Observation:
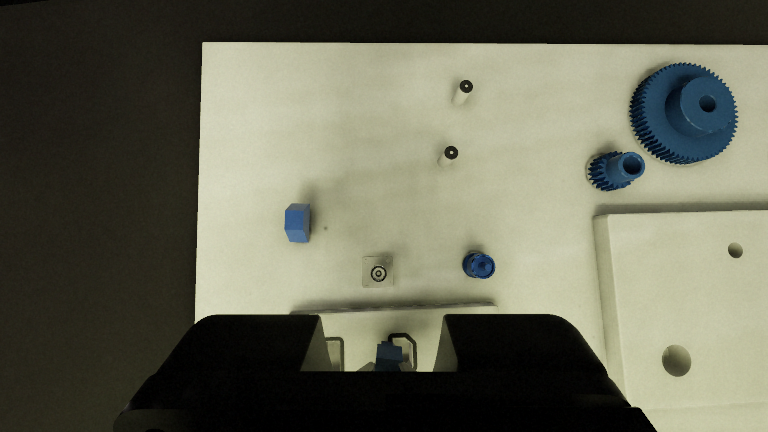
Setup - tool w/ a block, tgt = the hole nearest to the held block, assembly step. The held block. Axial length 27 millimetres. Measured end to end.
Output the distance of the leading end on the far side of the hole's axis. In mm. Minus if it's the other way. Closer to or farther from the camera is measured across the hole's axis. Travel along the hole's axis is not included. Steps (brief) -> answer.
Leading end at (387, 357), hole at (402, 356)
Gap along the axis ≈ 3.3 mm
Pushed straight in, it lands at (386, 355)
Its miss has a component of 5.7 px toward the camera
Scale that way ≈ 1.93 px/mm
Offset = 5.7 / 1.93 = 3.0 mm
=> -3.0
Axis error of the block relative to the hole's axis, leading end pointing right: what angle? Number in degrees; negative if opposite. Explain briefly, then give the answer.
Leading end at (387, 357)
10 mm back along its center line: (387, 365)
If it were straight, that would be at (388, 363)
The difference has a component of 2.0 px left
At about 2.04 px/mm, that's 2.0 / 2.04 = 1.0 mm
Its rear end leans asin(1.0 / 10) = 6° that way, so its leading end points right
=> 6
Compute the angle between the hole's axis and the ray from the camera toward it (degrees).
18°
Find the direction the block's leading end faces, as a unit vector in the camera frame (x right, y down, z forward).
[0.01, 0.01, 1.00]
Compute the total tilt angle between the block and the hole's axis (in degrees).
7°
